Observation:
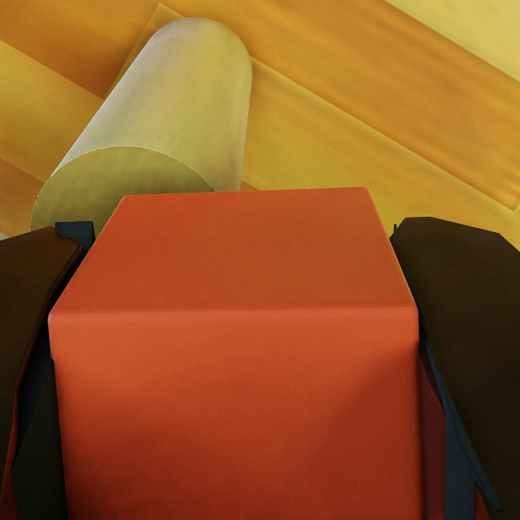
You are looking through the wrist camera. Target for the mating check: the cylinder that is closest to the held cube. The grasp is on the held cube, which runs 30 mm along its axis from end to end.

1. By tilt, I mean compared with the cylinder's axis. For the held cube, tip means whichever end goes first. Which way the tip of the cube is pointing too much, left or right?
It points too much to the right.
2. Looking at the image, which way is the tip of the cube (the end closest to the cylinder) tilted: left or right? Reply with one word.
right
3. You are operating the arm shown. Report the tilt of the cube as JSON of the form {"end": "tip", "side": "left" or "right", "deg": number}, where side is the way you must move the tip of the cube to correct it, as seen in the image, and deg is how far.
{"end": "tip", "side": "left", "deg": 1.8}
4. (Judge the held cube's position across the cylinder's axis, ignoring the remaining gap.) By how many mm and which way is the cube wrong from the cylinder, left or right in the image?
17.2 mm right
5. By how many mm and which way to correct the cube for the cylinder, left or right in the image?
17.2 mm left
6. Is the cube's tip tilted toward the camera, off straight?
No.
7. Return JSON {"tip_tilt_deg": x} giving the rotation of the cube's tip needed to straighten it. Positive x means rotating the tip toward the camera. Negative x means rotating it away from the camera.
{"tip_tilt_deg": 7.8}
